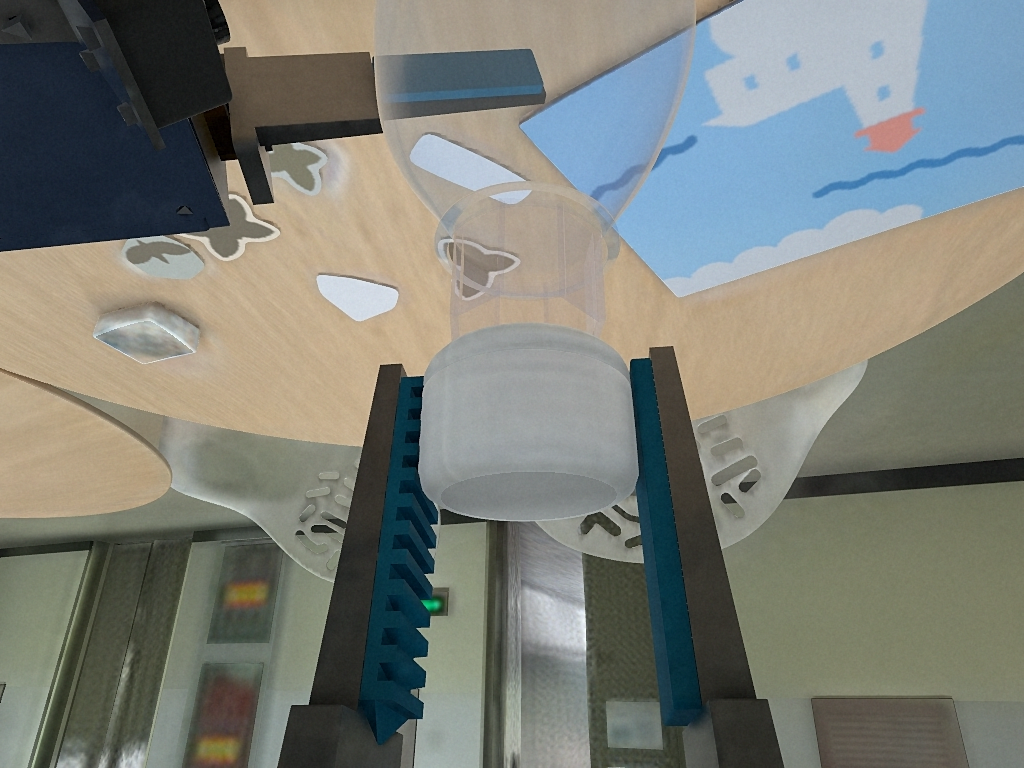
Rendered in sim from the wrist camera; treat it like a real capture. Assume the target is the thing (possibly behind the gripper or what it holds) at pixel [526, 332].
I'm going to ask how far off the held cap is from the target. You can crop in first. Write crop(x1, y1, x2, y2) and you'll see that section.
crop(360, 180, 710, 530)
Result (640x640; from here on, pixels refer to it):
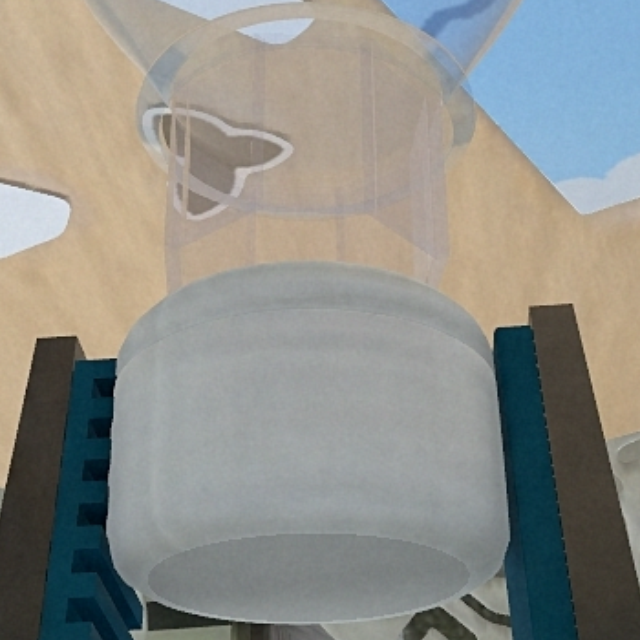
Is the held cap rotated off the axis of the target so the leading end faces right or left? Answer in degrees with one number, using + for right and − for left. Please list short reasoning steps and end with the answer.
Leading end at (303, 344)
20 mm back along its center line: (307, 561)
If it were straight, that would be at (303, 562)
The difference has a component of 4.6 px right
At about 12.21 px/mm, that's 4.6 / 12.21 = 0.4 mm
Its rear end leans asin(0.4 / 20) = 1° that way, so its leading end points left
So: -1
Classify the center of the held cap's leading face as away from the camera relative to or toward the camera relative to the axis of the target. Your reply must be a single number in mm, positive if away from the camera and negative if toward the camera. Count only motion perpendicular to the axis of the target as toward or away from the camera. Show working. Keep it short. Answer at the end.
Leading end at (303, 344), target at (303, 279)
Gap along the axis ≈ 7.8 mm
Pushed straight on, it lands at (303, 268)
Its miss has a component of 10.5 px toward the camera
Scale that way ≈ 5.37 px/mm
Offset = 10.5 / 5.37 = 2.0 mm
So: -2.0
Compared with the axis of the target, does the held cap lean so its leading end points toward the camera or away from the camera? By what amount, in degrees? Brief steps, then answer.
Leading end at (303, 344)
20 mm back along its center line: (307, 561)
If it were straight, that would be at (303, 562)
The difference has a component of 0.8 px toward the camera
At about 3.36 px/mm, that's 0.8 / 3.36 = 0.2 mm
Its rear end leans asin(0.2 / 20) = 1° that way, so its leading end points away from the camera
So: 1° away
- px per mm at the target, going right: 10.7
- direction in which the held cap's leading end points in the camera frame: [-0.01, -0.90, 0.43]
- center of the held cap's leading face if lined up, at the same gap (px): (303, 353)
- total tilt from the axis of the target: 1°
